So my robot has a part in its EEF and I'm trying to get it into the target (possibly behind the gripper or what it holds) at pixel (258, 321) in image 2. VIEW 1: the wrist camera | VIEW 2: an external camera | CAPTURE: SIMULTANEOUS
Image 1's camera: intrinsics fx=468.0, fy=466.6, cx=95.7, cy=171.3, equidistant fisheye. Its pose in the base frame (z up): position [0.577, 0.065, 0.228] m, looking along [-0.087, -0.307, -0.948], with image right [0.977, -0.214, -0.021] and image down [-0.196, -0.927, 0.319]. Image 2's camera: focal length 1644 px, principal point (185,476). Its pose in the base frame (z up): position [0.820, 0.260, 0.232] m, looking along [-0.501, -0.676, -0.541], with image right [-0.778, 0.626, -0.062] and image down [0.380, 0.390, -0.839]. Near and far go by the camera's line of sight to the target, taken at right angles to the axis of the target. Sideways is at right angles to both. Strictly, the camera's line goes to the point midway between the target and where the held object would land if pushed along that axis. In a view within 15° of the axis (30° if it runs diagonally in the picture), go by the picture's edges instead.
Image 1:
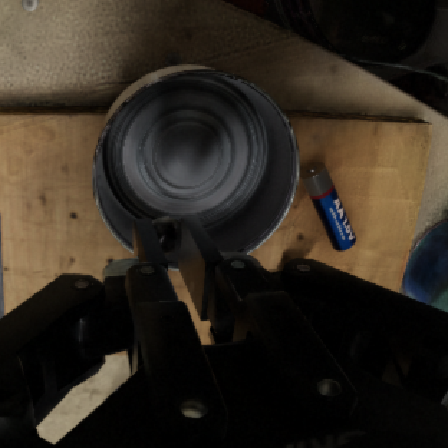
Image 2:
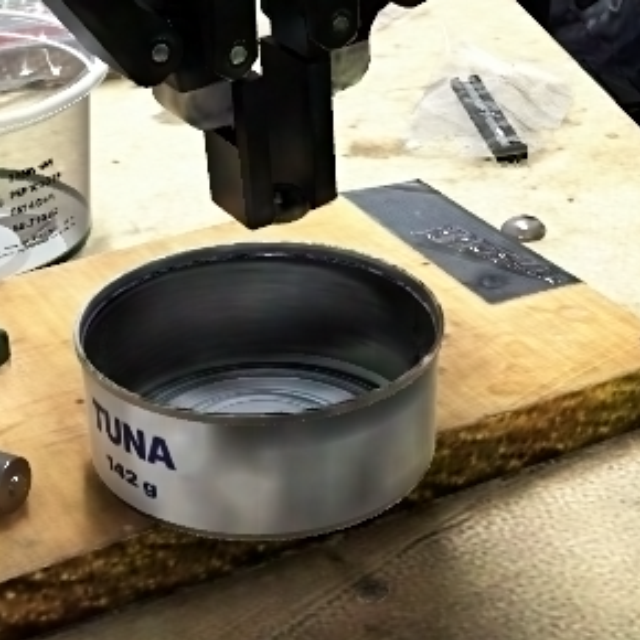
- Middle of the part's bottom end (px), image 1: (164,234)
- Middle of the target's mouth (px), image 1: (199,177)
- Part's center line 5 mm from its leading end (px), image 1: (167,240)
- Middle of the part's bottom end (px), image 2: (278,209)
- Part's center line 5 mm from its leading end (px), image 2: (277,191)
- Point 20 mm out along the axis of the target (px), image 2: (254,242)
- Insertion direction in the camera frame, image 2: [0.06, 0.84, 0.54]
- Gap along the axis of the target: 18 mm
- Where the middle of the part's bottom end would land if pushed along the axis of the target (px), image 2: (281,278)
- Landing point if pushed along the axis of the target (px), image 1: (159,215)
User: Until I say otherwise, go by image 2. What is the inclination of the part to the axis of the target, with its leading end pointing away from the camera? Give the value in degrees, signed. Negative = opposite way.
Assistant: 5
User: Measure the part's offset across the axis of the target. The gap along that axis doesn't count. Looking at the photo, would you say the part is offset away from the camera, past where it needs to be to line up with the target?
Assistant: Yes
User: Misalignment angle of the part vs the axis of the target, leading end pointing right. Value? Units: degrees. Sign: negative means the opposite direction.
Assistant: 1
